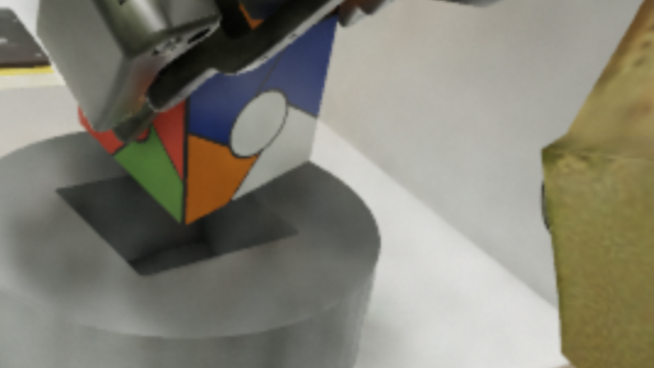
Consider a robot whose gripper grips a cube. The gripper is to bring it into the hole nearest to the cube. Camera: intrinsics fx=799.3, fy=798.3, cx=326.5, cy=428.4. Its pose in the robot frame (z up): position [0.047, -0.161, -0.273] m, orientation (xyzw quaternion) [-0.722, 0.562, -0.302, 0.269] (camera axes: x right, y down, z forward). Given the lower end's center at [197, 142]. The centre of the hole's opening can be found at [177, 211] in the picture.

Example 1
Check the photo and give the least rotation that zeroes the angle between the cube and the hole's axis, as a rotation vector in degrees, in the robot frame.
[-6, 16, 0]

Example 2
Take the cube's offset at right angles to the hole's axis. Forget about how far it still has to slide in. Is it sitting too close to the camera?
No

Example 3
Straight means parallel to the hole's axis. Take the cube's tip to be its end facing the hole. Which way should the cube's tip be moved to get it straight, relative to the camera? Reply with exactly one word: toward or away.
toward

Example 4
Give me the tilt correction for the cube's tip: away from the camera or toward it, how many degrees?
Toward the camera, 17°

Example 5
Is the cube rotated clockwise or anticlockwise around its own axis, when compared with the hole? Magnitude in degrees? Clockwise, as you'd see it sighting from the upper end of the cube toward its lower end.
anticlockwise, 8°

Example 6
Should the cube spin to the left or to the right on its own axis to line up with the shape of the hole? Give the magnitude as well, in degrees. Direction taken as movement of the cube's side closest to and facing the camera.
left, 8°

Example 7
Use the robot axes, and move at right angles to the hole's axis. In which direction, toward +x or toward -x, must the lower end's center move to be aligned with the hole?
-x

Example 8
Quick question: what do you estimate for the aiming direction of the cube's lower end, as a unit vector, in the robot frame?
[0.28, 0.10, -0.95]

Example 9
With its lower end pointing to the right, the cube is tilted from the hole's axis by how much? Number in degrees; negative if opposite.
-1

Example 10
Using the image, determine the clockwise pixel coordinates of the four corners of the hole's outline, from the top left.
[53, 189], [205, 159], [300, 233], [141, 277]

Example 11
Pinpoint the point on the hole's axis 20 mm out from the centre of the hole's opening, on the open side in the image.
[177, 154]

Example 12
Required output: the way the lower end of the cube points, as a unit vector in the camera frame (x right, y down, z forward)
[-0.17, 0.49, 0.86]

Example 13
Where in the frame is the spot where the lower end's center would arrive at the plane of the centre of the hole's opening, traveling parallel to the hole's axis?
[196, 174]

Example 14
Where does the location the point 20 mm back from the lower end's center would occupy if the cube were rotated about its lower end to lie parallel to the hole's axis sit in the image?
[198, 84]
